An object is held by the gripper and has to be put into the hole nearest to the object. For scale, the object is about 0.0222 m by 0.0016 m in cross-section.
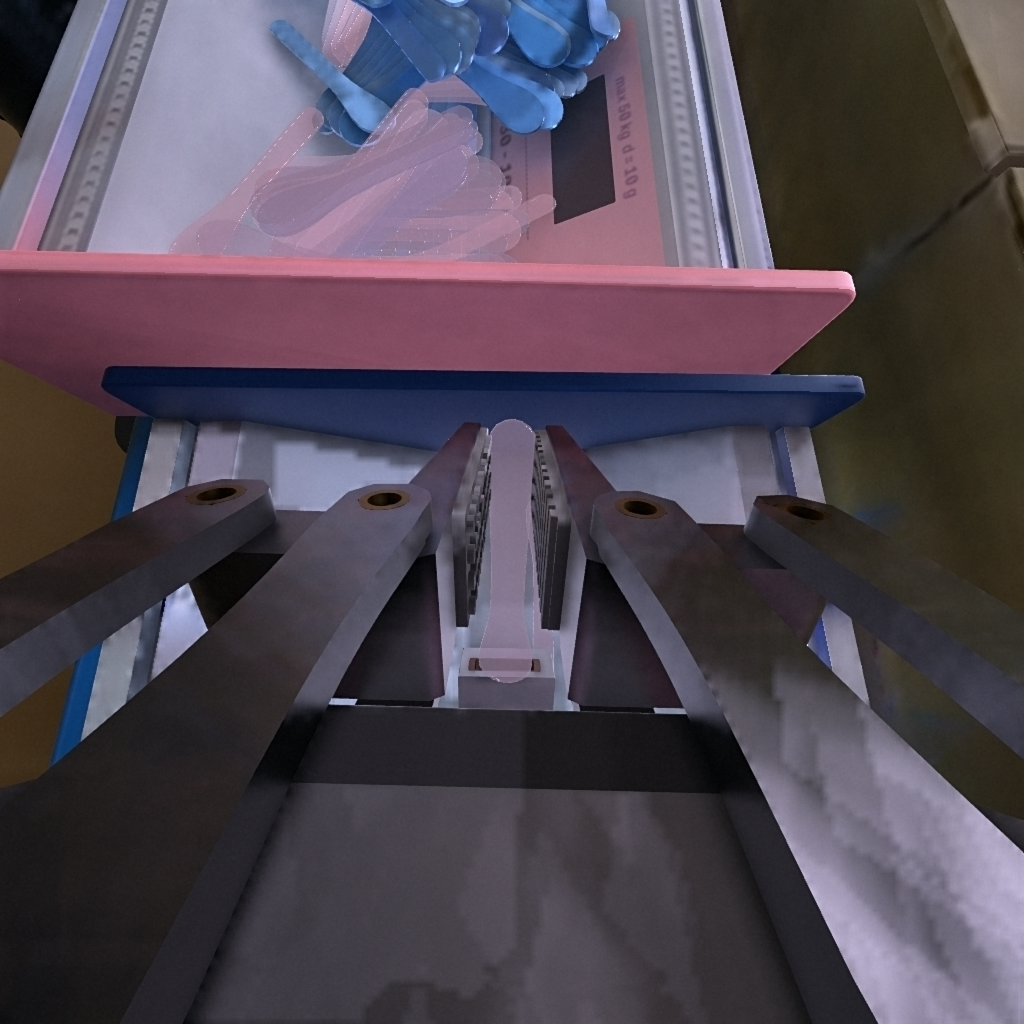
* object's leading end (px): (504, 681)
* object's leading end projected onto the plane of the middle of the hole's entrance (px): (504, 683)
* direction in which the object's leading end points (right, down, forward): [-0.03, 0.81, 0.59]
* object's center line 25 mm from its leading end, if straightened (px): (505, 633)
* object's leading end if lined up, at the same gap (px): (504, 662)
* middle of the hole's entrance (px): (504, 664)

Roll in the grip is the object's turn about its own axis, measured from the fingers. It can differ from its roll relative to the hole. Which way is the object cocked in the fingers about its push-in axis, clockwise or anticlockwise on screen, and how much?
clockwise, 5°

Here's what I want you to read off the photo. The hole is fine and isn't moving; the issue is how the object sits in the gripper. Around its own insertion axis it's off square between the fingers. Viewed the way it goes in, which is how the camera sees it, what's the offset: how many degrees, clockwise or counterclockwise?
5 degrees clockwise
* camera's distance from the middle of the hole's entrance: 19.7 cm

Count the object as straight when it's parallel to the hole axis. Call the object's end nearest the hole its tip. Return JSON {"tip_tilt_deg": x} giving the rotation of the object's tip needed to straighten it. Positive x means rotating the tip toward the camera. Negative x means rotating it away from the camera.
{"tip_tilt_deg": 18}

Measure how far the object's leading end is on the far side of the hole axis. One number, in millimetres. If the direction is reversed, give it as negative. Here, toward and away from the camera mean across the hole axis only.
-12.4

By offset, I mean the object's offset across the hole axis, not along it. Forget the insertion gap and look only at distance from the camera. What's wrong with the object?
Too close to the camera.
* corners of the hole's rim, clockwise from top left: (475, 658), (533, 659), (534, 670), (474, 669)
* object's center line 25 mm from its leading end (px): (505, 647)
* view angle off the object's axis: 30 degrees

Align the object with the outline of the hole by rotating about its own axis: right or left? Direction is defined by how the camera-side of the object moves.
right
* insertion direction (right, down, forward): [-0.03, 0.95, 0.31]
